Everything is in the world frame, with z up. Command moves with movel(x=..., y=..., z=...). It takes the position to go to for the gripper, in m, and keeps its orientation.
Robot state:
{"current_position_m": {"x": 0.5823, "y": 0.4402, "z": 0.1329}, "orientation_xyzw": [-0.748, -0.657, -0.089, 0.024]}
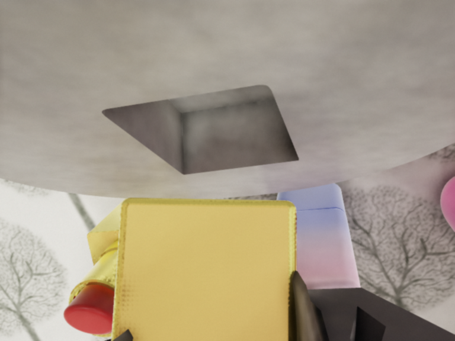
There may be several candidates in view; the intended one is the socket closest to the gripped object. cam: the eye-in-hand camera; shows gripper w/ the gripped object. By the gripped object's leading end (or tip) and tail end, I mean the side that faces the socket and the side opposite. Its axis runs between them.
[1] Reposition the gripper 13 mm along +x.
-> movel(x=0.5953, y=0.4402, z=0.1329)
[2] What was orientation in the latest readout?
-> [-0.748, -0.657, -0.089, 0.024]
